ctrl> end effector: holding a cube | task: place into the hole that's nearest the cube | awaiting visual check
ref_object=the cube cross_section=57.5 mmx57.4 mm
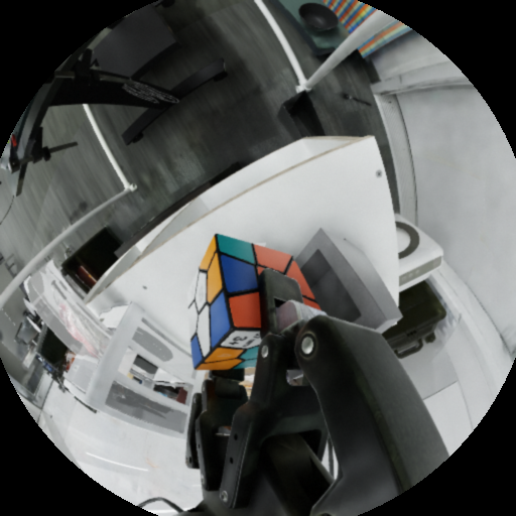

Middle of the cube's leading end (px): (283, 312)
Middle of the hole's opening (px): (310, 304)
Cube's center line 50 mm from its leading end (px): (214, 306)
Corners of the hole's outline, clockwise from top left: (318, 248), (361, 315), (299, 358), (275, 296)
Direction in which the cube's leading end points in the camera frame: [0.83, 0.21, 0.52]
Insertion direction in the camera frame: [0.83, 0.20, 0.52]
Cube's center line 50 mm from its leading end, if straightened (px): (214, 307)
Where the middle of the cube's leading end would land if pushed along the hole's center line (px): (306, 312)
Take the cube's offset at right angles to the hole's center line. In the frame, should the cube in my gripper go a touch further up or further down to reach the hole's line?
up
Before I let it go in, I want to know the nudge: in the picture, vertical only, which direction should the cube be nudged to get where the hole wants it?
Up
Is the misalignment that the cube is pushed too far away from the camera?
Yes
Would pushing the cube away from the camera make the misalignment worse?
Yes
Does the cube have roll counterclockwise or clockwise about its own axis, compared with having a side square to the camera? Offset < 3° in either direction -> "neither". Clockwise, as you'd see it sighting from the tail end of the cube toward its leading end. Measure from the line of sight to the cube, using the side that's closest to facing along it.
Counterclockwise
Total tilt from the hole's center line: 0°
